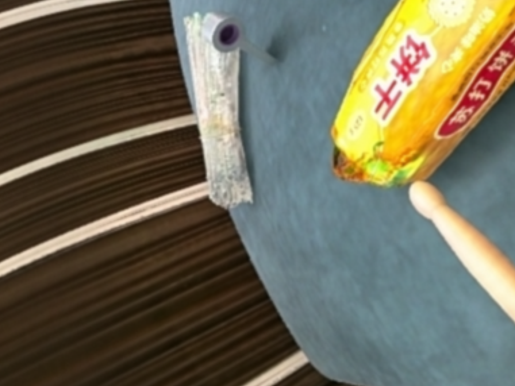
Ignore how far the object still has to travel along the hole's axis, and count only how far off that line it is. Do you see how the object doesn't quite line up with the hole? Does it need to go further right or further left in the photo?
It needs to go further right.
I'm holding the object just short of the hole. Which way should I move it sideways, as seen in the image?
Right.
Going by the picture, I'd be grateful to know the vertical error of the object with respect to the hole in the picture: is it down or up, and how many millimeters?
Down, 5.1 mm
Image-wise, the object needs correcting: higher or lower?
Higher
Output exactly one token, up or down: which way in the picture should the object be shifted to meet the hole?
up
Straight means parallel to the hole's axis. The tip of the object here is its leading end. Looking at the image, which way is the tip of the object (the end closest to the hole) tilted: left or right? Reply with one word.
right
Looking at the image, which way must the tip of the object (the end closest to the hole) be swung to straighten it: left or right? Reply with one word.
left
